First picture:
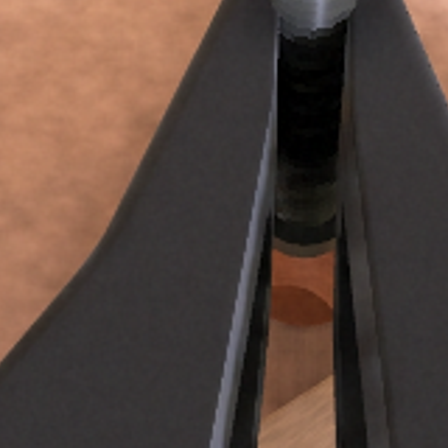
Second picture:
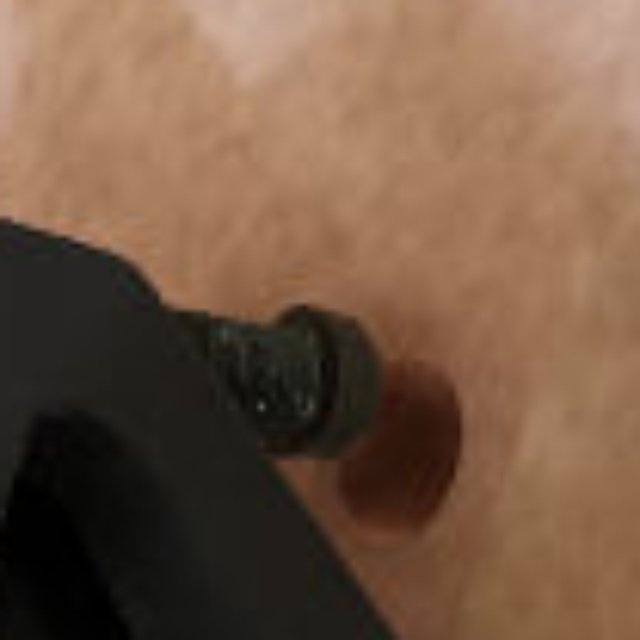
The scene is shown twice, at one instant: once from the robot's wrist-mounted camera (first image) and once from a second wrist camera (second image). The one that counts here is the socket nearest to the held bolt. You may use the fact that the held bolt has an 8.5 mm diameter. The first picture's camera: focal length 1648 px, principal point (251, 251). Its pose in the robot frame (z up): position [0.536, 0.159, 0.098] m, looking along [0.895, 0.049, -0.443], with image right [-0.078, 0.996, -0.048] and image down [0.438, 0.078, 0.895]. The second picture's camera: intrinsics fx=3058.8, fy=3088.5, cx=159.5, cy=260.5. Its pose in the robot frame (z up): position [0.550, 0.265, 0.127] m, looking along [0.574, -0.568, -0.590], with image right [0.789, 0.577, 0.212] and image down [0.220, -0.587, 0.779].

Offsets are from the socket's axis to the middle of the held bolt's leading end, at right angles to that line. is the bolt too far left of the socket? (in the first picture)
yes
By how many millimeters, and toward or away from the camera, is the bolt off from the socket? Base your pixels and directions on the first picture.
3.5 mm away from the camera.
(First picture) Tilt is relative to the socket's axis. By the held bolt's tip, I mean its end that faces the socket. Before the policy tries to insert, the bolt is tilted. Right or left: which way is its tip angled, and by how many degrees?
Right, 5 degrees
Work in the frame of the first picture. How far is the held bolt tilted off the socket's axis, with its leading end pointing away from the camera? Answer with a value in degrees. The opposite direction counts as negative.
+2
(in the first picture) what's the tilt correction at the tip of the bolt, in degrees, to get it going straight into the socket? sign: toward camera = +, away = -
+2°
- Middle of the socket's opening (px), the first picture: (302, 270)
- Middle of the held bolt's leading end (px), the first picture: (304, 220)
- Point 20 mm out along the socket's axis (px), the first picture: (331, 153)
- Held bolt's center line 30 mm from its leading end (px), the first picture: (312, 21)
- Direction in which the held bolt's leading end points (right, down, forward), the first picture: [0.01, 0.43, 0.90]
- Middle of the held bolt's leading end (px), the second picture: (350, 391)
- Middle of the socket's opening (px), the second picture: (398, 449)
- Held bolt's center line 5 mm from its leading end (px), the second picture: (278, 379)
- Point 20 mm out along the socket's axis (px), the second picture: (112, 377)
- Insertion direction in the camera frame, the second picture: [0.79, 0.22, 0.57]
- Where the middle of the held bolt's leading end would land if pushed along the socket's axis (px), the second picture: (380, 399)
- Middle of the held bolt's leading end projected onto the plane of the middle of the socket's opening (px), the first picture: (301, 232)
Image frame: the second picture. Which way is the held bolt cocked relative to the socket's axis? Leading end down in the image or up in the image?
Up
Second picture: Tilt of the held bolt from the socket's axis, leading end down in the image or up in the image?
Up
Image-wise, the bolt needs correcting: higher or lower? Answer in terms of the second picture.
Lower
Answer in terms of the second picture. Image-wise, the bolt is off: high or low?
High
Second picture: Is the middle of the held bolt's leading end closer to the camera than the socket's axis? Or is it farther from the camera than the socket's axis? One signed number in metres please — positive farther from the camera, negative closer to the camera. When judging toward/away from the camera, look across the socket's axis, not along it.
+0.0026
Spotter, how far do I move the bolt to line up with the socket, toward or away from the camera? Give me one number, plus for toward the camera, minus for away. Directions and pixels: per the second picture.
+2.6 mm
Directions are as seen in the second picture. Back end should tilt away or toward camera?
toward
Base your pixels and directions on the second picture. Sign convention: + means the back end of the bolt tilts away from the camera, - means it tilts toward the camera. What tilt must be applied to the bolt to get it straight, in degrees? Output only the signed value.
-3
